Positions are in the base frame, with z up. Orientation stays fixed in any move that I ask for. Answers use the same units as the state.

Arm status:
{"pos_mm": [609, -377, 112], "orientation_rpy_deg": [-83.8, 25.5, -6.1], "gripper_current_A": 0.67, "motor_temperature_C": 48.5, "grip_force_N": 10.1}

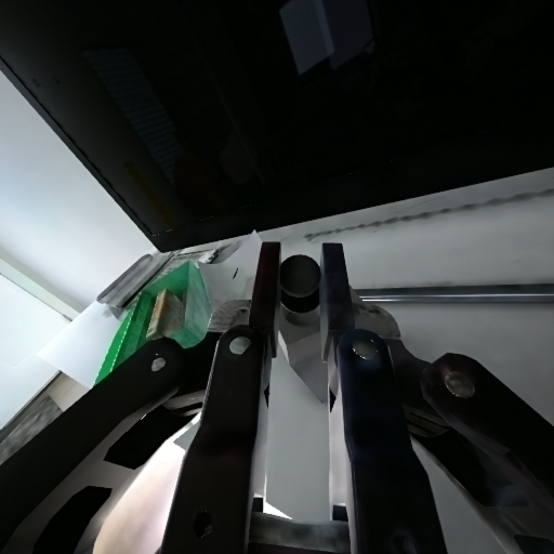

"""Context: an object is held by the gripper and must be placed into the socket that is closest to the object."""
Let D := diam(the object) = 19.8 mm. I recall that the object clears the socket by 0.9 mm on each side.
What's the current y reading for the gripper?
-377 mm

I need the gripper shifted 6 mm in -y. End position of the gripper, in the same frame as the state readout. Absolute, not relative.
[609, -383, 112]
